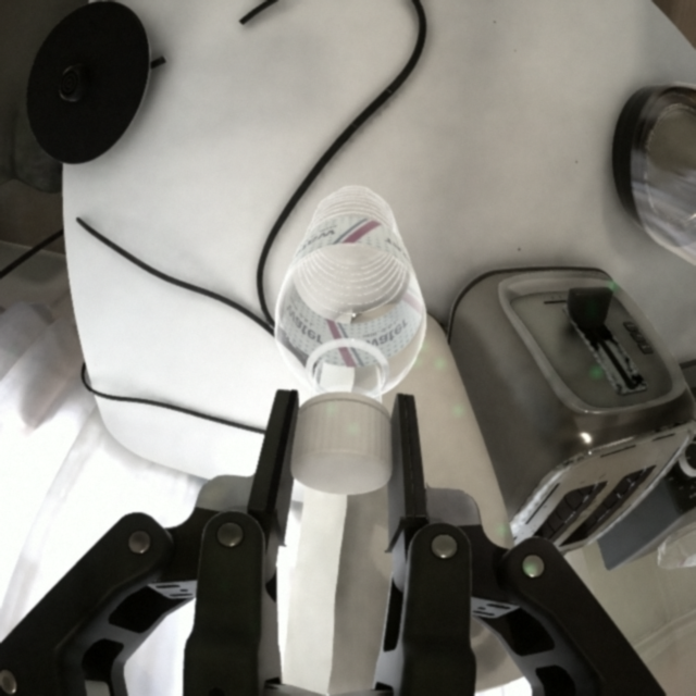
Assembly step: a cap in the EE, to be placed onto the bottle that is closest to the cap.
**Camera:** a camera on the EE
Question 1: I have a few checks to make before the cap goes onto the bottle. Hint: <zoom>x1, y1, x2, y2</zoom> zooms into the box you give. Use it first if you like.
<zoom>260, 350, 430, 520</zoom>
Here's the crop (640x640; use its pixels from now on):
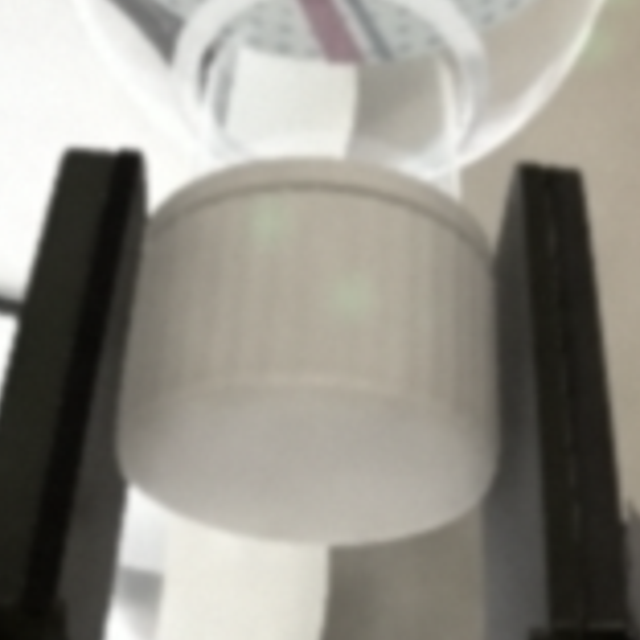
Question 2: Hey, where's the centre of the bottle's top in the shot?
[321, 230]
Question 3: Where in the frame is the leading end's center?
[315, 269]
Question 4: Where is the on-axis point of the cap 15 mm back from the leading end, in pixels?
[306, 440]
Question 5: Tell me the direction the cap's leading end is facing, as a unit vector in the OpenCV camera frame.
[0.03, -0.68, 0.73]
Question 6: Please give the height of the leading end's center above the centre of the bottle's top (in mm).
5 mm
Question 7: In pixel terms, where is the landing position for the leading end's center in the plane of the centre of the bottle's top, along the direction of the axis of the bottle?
[317, 225]
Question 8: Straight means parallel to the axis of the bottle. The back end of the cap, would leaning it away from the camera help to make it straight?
No
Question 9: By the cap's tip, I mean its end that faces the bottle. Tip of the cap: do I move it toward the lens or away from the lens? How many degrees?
Away from the lens, 5°
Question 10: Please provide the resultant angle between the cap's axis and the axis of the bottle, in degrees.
5°
